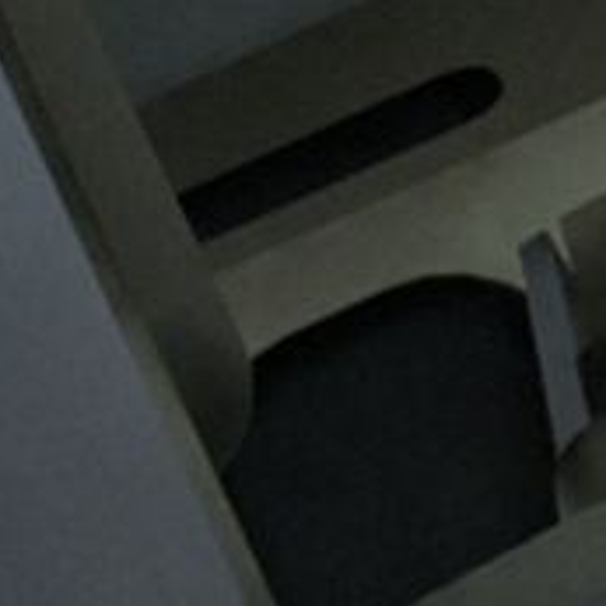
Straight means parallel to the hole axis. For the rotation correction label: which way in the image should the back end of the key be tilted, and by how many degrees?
Left, 2°
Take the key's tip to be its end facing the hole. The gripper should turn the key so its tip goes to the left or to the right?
So the tip goes to the right.
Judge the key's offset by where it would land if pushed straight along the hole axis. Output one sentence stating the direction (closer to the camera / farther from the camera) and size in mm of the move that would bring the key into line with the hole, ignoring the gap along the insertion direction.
Move it 7.6 mm closer to the camera.
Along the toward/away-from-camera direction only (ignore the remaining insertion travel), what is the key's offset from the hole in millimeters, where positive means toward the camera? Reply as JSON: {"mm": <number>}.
{"mm": -7.6}
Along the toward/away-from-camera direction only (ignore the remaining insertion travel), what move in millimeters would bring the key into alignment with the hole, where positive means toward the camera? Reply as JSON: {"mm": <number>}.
{"mm": 7.6}
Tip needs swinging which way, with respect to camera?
Away from the camera.
